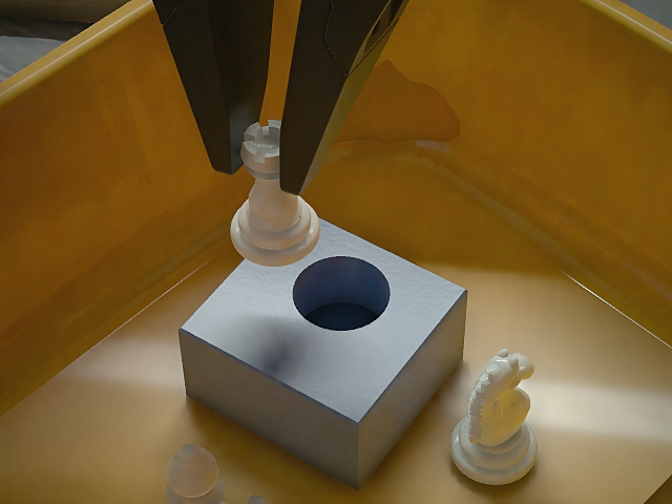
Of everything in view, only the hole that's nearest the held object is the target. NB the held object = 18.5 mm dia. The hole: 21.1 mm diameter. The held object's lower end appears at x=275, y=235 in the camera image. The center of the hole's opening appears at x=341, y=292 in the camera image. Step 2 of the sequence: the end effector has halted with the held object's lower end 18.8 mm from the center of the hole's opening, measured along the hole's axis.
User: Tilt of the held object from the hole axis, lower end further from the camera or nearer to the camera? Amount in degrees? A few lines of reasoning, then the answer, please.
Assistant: If it were straight, the held object would be seen about 42° from end-on
It's seen about 42° from end-on
Its top leans 42 - 42 = 0°
So: 0°
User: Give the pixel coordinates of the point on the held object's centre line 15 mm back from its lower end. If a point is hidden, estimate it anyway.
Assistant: x=272, y=185
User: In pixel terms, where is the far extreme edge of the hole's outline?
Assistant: x=339, y=256
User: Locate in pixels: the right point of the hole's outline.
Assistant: x=390, y=291
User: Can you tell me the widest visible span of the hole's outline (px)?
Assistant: 98
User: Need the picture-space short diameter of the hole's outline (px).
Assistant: 74
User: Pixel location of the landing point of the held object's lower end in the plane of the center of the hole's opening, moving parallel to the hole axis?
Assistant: x=278, y=294
